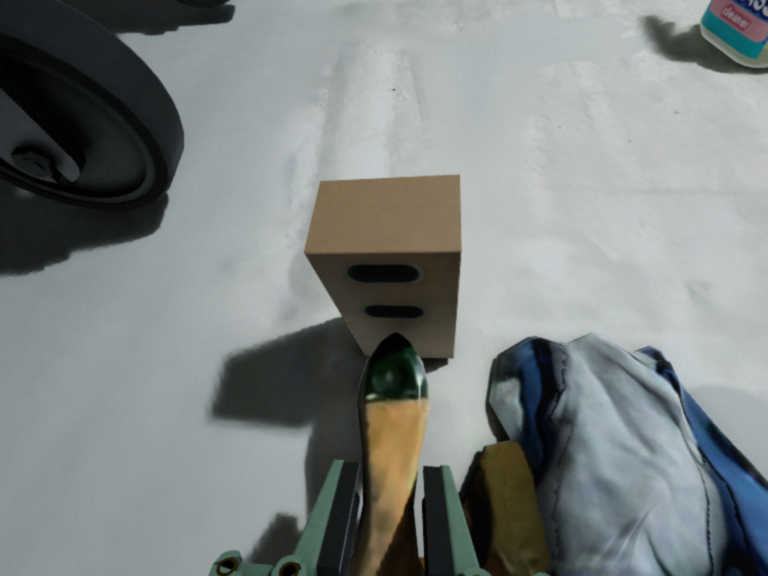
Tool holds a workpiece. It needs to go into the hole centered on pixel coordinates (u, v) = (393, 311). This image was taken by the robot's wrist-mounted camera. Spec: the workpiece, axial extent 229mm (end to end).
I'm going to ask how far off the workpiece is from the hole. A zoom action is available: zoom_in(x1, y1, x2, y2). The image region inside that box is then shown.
zoom_in(190, 276, 490, 576)
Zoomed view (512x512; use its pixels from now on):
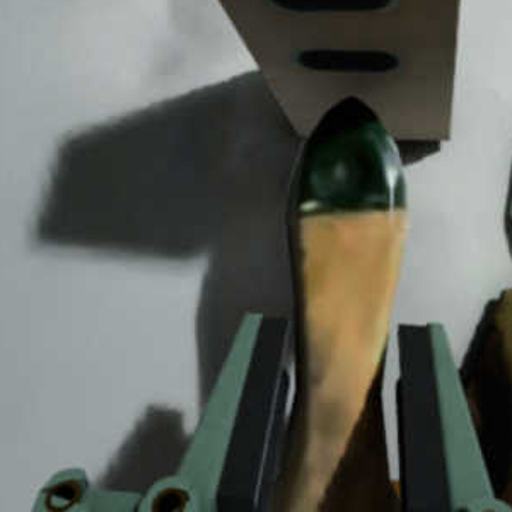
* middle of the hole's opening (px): (347, 61)
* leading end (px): (351, 98)
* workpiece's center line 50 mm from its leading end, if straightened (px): (339, 260)
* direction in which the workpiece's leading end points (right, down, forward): [0.06, -0.88, 0.46]

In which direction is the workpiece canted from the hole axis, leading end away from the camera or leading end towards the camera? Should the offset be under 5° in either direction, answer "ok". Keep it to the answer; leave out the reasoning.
ok

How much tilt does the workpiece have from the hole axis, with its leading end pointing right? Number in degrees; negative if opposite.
-2

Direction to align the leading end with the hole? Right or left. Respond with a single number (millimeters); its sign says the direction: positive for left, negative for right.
2.2

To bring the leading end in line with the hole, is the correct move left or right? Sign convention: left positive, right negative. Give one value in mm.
2.2

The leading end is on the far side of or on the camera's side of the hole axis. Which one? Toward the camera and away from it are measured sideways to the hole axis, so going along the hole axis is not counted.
far side
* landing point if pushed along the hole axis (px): (352, 86)
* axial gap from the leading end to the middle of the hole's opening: 4.2 mm
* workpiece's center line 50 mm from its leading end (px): (344, 261)
